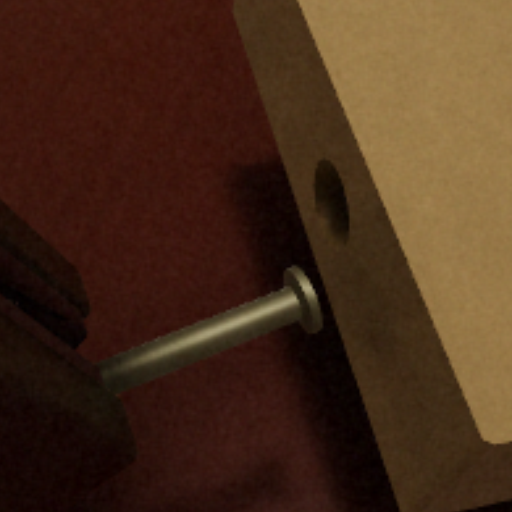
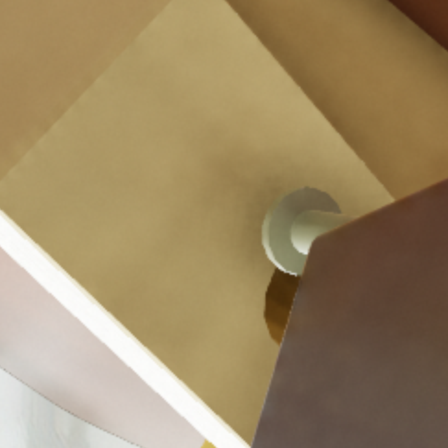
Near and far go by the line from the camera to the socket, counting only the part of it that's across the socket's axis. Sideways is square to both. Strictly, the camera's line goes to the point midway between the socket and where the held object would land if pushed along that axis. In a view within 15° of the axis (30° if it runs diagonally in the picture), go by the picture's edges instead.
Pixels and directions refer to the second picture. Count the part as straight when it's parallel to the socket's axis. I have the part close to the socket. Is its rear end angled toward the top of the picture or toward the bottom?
Top
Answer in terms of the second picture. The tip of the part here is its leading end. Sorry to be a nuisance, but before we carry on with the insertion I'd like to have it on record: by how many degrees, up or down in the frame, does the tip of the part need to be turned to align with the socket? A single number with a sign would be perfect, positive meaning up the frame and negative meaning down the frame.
+8°
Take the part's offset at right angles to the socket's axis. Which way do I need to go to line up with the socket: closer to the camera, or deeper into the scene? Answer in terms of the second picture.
Deeper into the scene.
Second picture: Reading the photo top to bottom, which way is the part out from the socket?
Toward the top
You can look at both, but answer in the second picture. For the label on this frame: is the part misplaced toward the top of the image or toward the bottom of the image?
Top
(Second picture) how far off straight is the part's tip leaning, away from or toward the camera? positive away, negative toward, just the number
+8°
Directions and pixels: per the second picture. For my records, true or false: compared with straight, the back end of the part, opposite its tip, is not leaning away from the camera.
True
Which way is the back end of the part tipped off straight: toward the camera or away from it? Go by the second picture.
The back end is tipped toward the camera.
